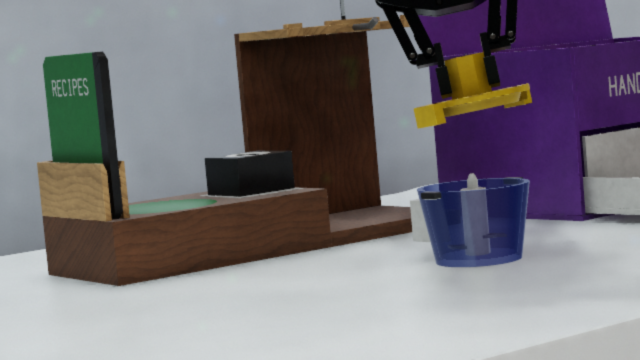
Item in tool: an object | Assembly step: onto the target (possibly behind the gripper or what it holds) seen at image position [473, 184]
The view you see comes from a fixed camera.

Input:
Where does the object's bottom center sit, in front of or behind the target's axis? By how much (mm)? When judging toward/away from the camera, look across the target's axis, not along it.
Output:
Hard to tell from this view: probably between 9.0 mm in front and 16.0 mm behind. A closer look or another angle would help.
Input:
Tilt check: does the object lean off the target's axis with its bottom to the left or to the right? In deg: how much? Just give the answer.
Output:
Right, 7°
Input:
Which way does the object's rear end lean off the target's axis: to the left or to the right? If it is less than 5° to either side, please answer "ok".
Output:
Left
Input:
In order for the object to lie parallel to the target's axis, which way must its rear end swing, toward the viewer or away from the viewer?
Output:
Toward
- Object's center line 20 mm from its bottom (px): (469, 82)
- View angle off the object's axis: 89°
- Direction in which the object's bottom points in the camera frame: [0.21, 0.98, 0.04]
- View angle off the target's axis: 84°
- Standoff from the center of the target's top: 41.1 mm
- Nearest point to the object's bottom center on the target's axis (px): (467, 116)
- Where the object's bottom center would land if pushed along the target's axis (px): (481, 183)
